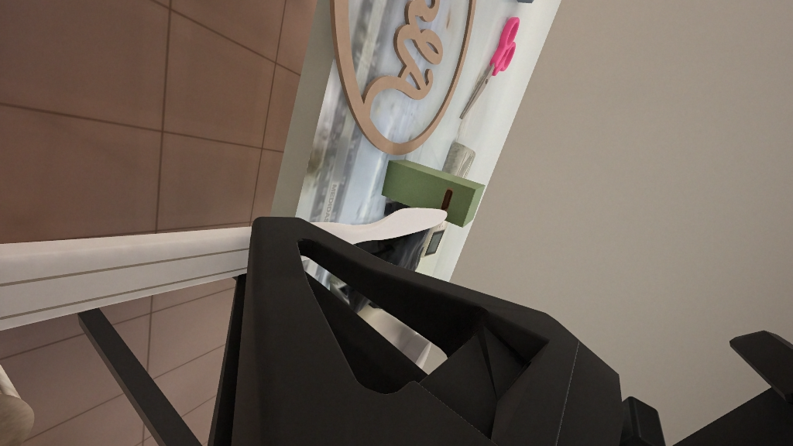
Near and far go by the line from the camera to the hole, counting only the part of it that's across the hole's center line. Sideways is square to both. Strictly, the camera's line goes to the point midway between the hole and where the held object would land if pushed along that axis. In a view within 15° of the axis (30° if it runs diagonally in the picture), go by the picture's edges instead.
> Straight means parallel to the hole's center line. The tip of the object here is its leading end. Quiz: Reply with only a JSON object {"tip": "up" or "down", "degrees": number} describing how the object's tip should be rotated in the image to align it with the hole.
{"tip": "up", "degrees": 8.8}
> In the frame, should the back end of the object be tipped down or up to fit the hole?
down
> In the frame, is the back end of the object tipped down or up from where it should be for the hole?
up
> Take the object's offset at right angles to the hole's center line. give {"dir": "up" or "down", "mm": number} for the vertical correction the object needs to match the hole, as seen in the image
{"dir": "up", "mm": 11}
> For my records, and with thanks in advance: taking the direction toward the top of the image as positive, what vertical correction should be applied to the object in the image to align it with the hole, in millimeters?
+11 mm
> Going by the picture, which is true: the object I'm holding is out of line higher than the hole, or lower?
lower
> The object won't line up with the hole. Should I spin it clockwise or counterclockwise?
Spin it 13.1° counterclockwise.
